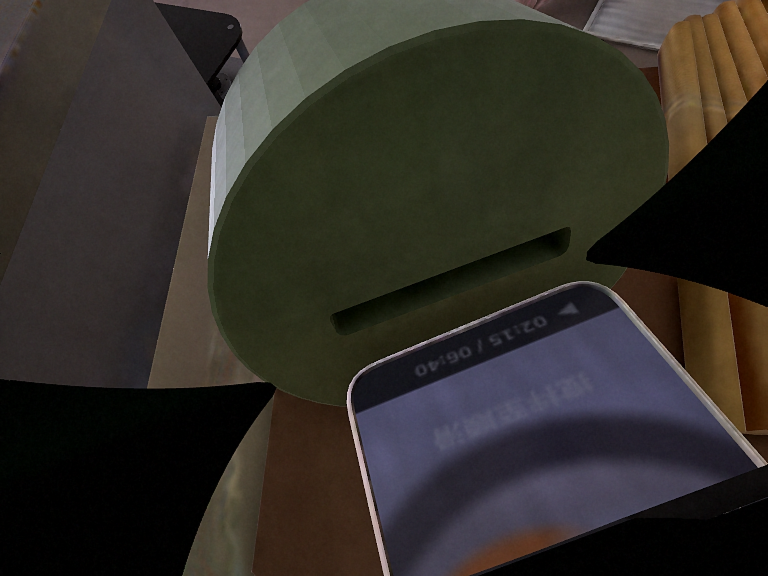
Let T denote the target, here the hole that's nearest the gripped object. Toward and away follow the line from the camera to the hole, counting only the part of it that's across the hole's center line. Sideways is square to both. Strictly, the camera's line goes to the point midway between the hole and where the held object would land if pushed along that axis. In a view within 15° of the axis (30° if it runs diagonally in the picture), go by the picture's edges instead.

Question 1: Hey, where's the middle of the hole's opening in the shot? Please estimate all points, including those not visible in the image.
(452, 283)

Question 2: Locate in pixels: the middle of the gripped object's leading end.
(468, 331)

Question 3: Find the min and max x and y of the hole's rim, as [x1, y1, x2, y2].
[327, 224, 572, 338]

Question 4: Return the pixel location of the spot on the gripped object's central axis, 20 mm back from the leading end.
(499, 392)

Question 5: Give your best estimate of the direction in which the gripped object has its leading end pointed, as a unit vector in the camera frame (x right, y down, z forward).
[-0.26, -0.70, 0.66]

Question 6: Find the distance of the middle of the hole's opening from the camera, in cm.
13.0 cm

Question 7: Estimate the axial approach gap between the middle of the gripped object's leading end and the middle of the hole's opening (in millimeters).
17

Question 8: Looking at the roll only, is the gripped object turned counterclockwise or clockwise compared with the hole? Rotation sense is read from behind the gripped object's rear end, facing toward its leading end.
Counterclockwise

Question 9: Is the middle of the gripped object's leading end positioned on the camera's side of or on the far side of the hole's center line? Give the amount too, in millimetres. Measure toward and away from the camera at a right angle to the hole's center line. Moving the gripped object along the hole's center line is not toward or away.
2 mm to the far side

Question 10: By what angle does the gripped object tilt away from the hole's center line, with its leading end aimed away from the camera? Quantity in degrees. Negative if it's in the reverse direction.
-1.4

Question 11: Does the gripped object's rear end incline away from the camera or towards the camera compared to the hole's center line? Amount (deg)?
1.4° away
